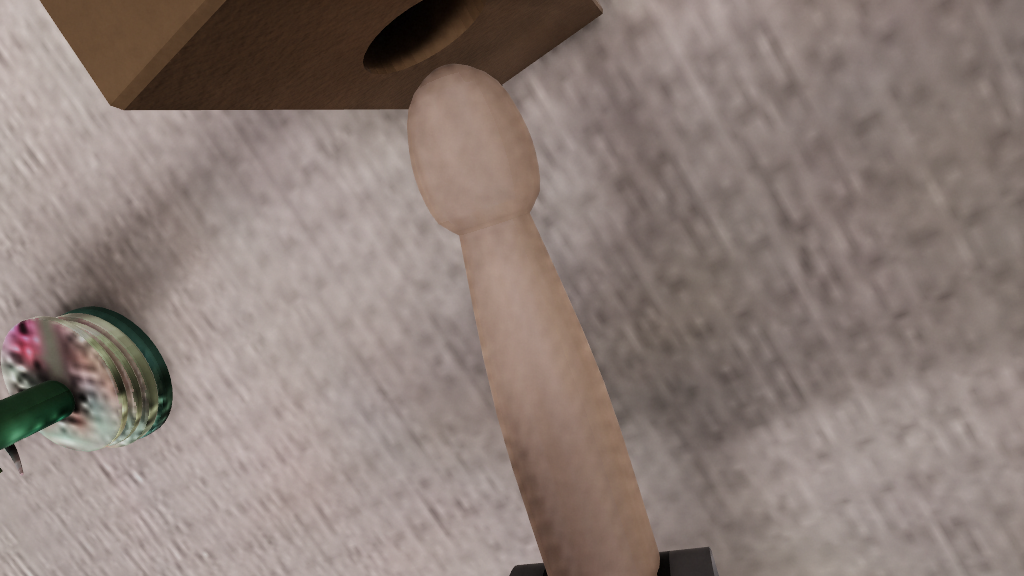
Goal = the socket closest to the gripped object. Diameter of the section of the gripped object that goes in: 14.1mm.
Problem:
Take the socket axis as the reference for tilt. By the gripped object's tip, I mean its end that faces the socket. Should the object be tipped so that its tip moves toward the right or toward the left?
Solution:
Its tip should move toward the left.

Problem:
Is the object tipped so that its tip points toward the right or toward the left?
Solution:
Its tip points toward the right.

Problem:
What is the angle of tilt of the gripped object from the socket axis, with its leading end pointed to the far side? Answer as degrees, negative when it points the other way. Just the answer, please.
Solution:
0.4

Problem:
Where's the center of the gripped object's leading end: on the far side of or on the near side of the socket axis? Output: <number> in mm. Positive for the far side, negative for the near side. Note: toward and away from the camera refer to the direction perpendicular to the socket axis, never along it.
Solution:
1.7

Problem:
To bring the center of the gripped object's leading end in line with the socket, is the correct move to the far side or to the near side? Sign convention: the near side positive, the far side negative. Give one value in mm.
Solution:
1.7
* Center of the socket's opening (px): (425, 33)
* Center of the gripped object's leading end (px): (444, 69)
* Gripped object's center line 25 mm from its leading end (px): (512, 279)
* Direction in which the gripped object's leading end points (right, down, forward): [-0.30, -0.94, -0.15]
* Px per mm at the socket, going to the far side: 3.4
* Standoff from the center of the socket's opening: 3.7 mm
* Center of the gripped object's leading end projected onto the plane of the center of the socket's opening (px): (427, 38)
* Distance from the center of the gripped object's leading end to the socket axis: 1.7 mm
